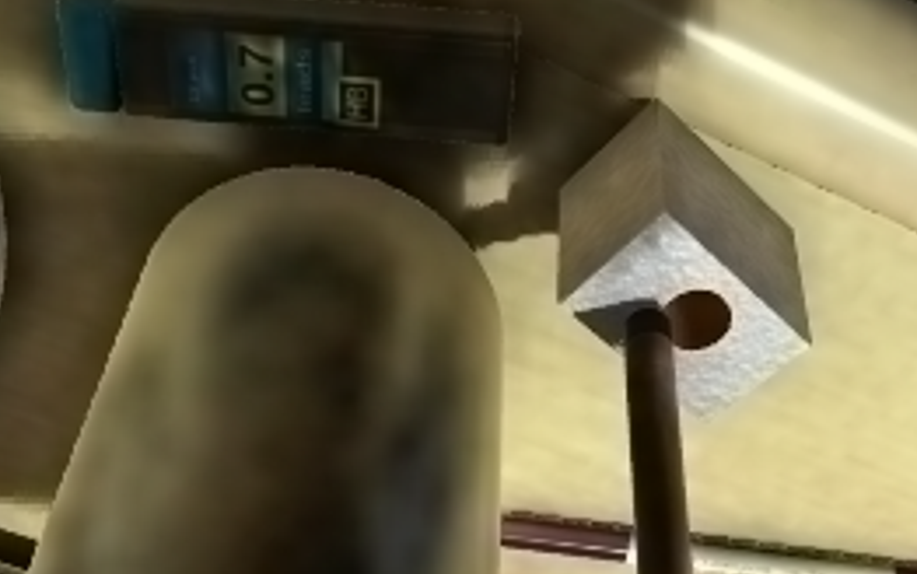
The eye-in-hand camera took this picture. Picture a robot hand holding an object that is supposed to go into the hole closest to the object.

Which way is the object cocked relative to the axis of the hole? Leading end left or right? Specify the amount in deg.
left, 1°
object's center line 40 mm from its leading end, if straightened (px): (653, 485)
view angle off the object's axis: 39°
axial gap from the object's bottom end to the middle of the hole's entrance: 2 mm

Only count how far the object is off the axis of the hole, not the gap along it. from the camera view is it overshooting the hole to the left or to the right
to the left

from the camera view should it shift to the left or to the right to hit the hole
to the right

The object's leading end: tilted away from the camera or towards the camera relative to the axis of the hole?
towards

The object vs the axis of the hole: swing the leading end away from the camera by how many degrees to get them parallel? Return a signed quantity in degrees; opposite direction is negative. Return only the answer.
4
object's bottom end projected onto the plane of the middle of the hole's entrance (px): (646, 316)
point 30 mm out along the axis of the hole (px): (705, 437)
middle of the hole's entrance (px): (695, 320)
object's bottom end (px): (646, 323)
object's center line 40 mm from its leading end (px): (659, 500)

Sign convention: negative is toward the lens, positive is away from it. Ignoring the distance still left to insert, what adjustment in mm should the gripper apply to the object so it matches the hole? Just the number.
2

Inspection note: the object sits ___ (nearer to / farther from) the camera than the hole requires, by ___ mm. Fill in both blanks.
Nearer to, 2 mm
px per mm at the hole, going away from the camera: 5.2
